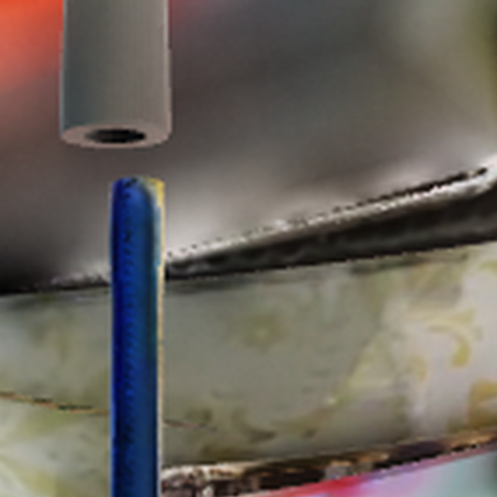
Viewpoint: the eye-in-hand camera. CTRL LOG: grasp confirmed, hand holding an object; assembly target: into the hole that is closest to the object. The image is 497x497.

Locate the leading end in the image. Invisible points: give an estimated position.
(136, 185)

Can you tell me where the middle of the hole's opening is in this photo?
(115, 136)

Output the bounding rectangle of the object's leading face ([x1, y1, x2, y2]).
[110, 176, 162, 194]

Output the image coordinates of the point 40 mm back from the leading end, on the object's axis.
(135, 452)

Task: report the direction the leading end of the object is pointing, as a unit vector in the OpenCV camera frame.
[0.01, -0.94, 0.33]

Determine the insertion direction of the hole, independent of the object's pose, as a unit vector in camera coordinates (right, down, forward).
[0.00, -0.99, 0.15]

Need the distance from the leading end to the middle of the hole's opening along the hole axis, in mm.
7.8 mm

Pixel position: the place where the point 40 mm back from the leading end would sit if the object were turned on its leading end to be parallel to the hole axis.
(137, 447)

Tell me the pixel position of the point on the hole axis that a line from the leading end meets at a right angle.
(115, 186)

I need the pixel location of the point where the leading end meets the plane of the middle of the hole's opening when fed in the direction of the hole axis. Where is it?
(136, 136)

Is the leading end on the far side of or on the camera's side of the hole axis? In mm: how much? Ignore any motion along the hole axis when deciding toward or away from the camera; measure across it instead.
Can't tell exactly from this view: probably between 7.0 mm to the camera's side and 4.0 mm to the far side. A closer look or another angle would help.

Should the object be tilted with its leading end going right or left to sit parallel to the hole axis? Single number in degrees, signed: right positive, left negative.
-1

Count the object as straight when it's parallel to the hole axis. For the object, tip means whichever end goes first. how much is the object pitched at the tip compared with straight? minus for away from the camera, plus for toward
-11°
